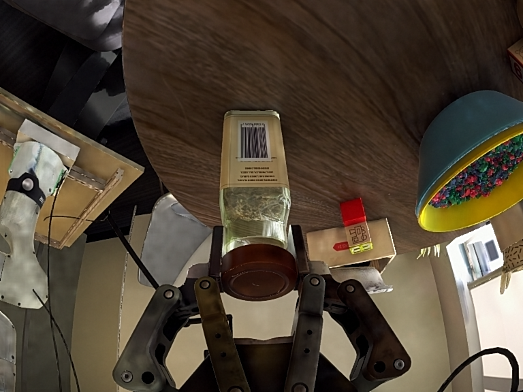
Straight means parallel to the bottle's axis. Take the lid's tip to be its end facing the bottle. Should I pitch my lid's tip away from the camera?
No.
